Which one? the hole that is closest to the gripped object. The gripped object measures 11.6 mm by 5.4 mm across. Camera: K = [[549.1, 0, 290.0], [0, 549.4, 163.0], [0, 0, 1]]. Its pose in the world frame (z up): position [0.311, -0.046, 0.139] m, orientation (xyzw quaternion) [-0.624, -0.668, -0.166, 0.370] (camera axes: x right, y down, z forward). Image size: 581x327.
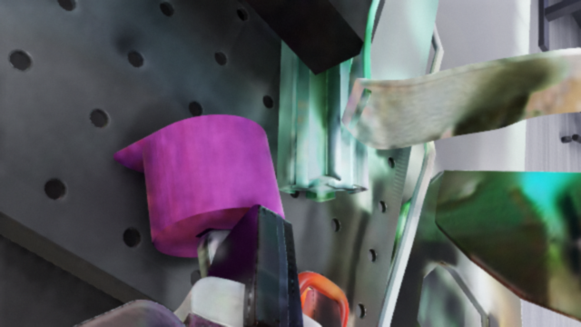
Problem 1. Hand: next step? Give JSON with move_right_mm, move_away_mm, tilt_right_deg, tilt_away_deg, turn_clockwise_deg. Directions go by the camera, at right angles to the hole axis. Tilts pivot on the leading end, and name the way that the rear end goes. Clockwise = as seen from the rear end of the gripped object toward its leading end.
{"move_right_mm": 0.3, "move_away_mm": 6.0, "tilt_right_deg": 0, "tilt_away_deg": -6, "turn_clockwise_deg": 10}

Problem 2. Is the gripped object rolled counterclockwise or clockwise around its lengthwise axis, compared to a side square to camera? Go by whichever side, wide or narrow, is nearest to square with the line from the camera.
Clockwise

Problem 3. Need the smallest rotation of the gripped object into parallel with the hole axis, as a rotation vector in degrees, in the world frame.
[1, -5, -4]

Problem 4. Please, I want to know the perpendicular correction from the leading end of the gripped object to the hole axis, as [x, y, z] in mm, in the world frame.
[1.0, 4.1, -4.3]

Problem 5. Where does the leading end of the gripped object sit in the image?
[218, 231]

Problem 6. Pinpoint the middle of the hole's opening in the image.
[220, 234]

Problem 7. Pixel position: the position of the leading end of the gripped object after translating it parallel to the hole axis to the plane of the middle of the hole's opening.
[217, 226]
